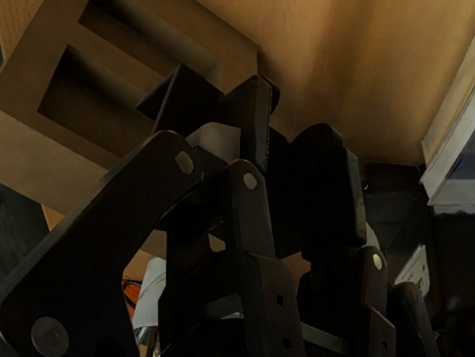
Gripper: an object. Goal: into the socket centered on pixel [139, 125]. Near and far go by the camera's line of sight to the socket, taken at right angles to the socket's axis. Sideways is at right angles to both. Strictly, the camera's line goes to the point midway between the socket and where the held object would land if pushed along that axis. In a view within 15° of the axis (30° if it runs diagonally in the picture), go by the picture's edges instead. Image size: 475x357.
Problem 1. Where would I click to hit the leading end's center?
(203, 187)
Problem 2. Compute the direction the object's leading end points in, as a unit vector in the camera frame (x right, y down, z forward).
[-0.67, 0.49, 0.56]
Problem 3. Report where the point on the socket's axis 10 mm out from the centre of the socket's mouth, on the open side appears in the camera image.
(152, 112)
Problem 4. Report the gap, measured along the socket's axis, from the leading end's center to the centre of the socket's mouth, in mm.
4.5
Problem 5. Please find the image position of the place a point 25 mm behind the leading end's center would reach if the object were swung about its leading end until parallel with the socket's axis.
(245, 156)
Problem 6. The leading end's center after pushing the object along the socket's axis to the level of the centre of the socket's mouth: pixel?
(196, 192)
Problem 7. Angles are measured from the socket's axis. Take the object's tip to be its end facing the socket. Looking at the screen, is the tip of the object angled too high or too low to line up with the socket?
Too high
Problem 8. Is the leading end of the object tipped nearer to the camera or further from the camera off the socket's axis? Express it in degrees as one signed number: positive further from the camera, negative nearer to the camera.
7
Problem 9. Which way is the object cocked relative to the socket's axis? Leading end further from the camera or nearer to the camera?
further
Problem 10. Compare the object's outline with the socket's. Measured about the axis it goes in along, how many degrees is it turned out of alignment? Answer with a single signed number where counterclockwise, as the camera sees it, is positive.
-5 degrees
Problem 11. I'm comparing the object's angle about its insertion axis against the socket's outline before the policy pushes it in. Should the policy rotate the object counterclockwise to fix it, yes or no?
Yes.
